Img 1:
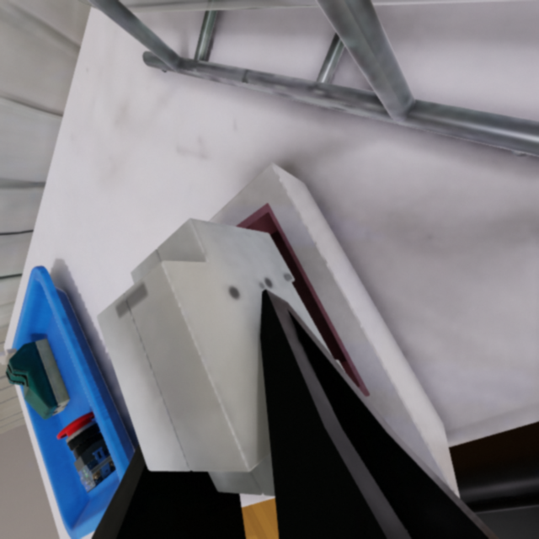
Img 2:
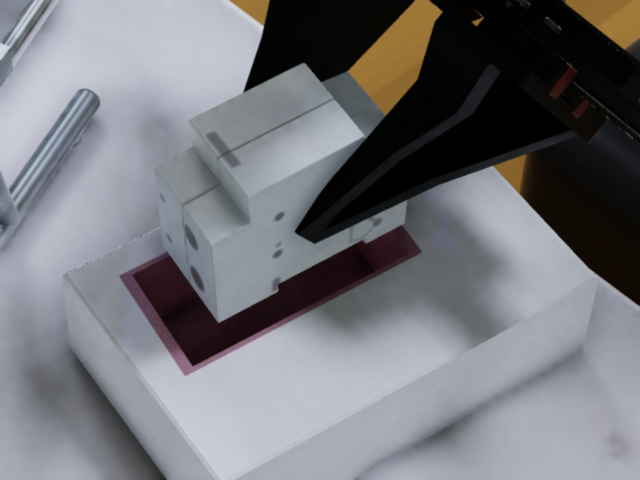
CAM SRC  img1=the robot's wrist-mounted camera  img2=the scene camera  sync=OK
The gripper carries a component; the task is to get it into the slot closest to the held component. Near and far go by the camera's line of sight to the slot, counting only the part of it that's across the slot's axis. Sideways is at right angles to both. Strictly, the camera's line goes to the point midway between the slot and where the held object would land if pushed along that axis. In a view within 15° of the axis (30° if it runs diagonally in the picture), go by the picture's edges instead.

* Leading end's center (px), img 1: (277, 323)
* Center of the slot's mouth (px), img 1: (274, 308)
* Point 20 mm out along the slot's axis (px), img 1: (246, 321)
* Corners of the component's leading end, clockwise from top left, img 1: (215, 268), (266, 227), (361, 398), (287, 415)
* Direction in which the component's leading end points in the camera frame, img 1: [0.50, -0.10, 0.86]
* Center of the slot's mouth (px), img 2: (271, 263)
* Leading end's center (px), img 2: (284, 235)
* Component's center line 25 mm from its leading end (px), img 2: (288, 180)
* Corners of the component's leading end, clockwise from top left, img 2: (156, 249), (347, 153), (410, 222), (217, 323)
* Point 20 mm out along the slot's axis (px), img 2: (272, 221)
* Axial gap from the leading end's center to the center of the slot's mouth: 6.7 mm
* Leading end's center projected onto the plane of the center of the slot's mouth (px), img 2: (284, 249)
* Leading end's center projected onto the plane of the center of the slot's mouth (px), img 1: (284, 319)

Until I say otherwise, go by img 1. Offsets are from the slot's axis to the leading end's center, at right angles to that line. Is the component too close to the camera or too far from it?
Too close

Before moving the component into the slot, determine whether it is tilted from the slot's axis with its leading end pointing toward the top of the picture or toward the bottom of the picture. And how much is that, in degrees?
1.3° up

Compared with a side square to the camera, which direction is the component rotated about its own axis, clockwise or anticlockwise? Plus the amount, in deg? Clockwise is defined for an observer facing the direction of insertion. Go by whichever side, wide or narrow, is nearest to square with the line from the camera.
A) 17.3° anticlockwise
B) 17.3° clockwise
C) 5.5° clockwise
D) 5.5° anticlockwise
C

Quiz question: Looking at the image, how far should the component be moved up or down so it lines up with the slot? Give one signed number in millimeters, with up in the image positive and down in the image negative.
+6.1 mm

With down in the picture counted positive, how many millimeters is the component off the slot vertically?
6.1 mm

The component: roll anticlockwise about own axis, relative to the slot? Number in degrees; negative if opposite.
+1.3
